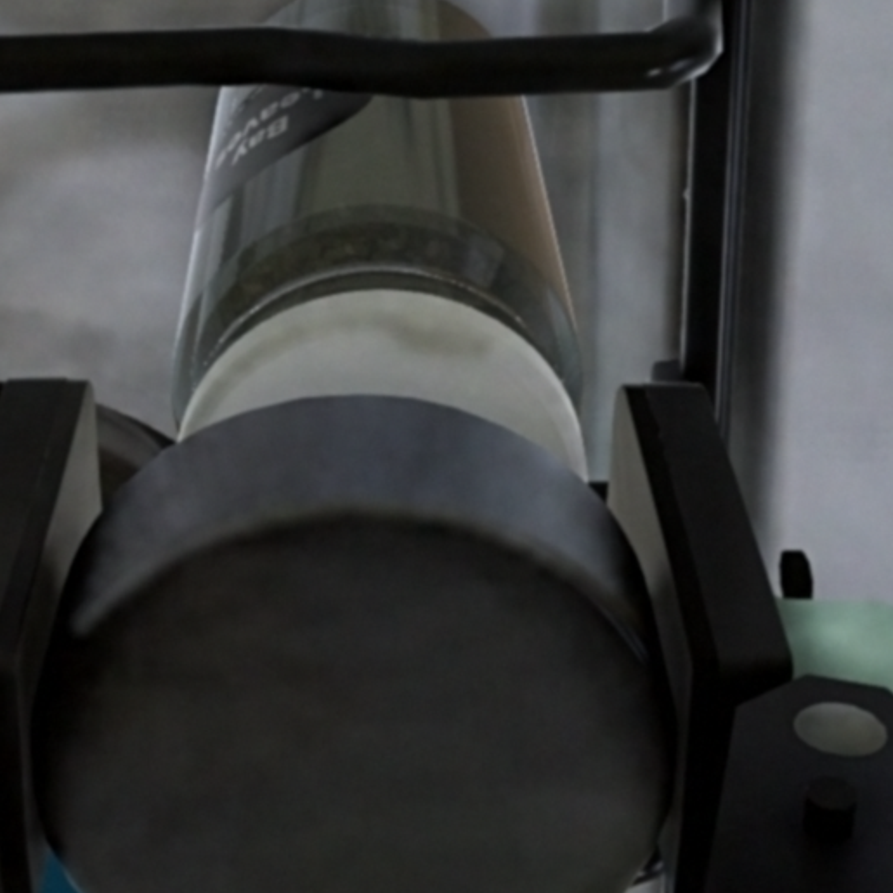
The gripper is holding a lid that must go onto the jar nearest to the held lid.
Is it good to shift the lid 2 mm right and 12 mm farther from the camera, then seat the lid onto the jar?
Yes. It's already straight, so go ahead.
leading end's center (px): [356, 646]
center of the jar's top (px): [381, 501]
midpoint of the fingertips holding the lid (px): [357, 468]
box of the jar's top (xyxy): [174, 319, 587, 666]
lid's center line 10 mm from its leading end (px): [355, 738]
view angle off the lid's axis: 38 degrees
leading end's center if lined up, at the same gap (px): [390, 775]
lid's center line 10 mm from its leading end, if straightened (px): [357, 739]
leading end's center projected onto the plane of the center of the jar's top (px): [353, 389]
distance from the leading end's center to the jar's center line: 12 mm
